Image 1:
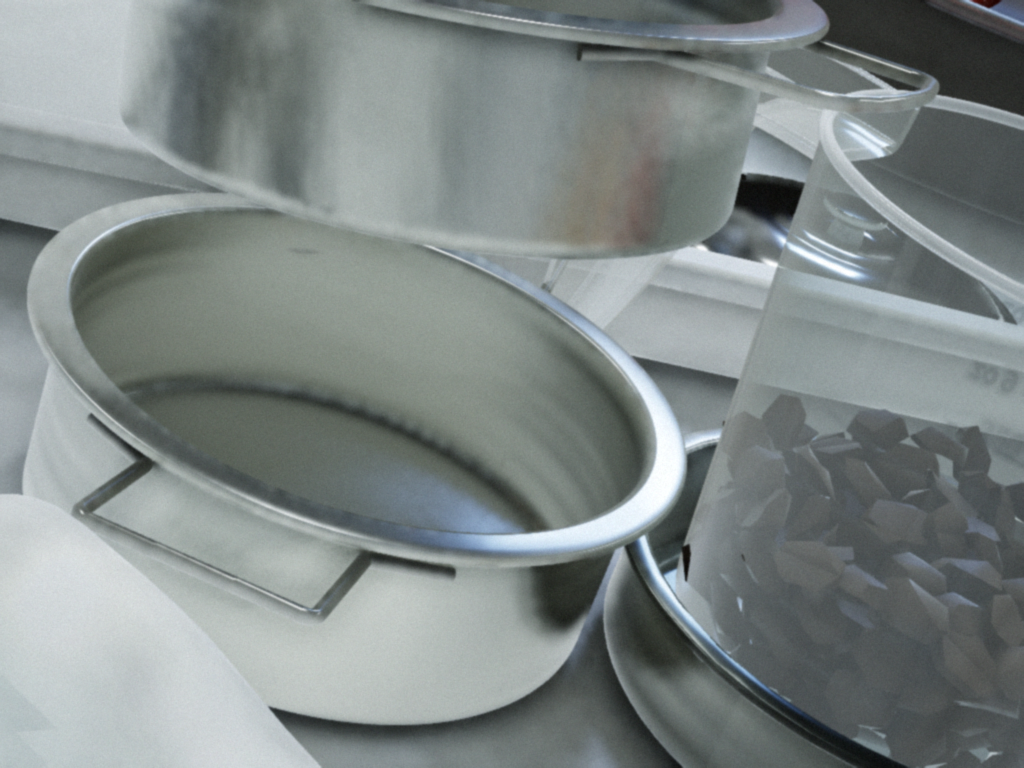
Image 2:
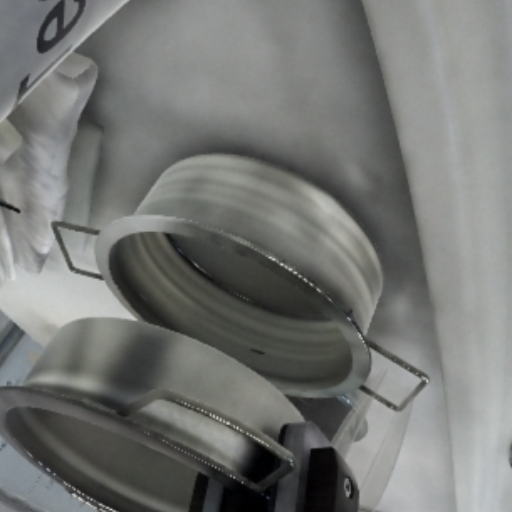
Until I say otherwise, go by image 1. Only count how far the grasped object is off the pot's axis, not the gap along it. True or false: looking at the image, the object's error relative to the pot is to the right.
False
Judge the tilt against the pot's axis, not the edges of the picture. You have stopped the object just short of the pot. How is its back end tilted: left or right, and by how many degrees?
Left, 8°
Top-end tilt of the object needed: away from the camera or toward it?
The top end needs tilting 6° toward the camera.
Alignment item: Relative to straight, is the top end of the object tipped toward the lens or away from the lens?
The top end is tipped 6° away from the lens.
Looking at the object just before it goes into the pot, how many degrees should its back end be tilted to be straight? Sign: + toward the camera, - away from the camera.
+6°
